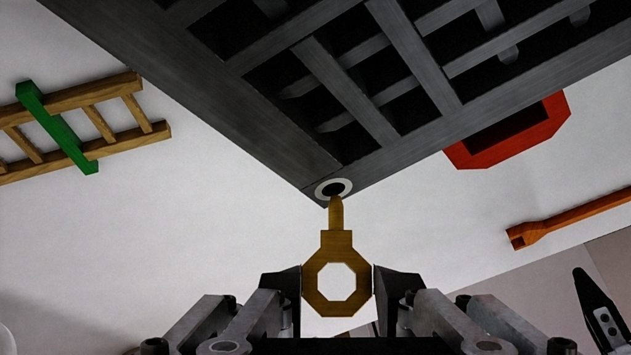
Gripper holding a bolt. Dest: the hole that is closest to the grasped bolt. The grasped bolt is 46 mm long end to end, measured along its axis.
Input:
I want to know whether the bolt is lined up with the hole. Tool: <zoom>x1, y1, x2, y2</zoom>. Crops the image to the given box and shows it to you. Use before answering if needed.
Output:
<zoom>280, 160, 390, 270</zoom>
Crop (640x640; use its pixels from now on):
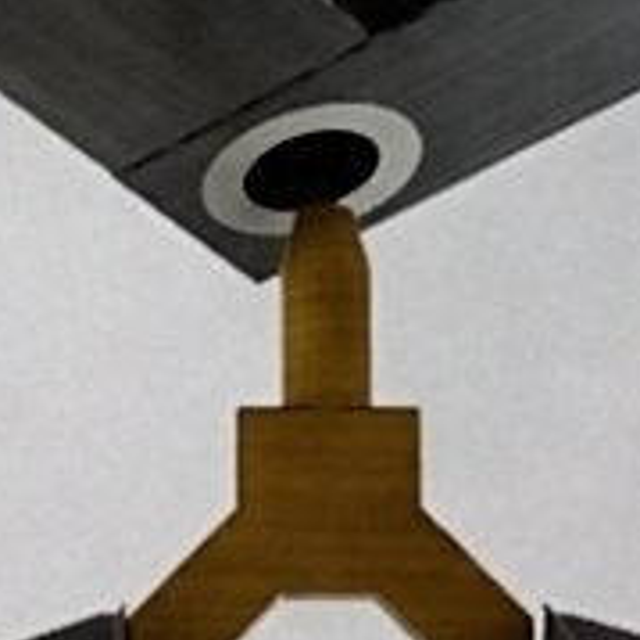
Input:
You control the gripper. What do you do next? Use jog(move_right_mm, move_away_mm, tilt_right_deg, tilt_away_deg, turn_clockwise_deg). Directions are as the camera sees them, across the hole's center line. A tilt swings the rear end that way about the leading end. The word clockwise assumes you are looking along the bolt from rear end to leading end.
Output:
jog(-0.2, 0.1, 15, -19, 0)
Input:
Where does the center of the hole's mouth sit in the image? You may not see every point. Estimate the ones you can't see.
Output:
[311, 170]
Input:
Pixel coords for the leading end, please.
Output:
[325, 206]
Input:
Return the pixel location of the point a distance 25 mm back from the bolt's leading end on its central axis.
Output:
[328, 589]
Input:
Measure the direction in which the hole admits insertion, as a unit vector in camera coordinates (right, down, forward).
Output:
[-0.22, -0.81, 0.55]
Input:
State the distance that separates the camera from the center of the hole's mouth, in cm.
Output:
23.8 cm
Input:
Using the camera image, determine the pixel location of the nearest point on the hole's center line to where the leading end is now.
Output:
[322, 207]
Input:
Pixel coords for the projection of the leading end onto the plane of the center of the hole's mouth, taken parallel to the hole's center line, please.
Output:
[314, 169]
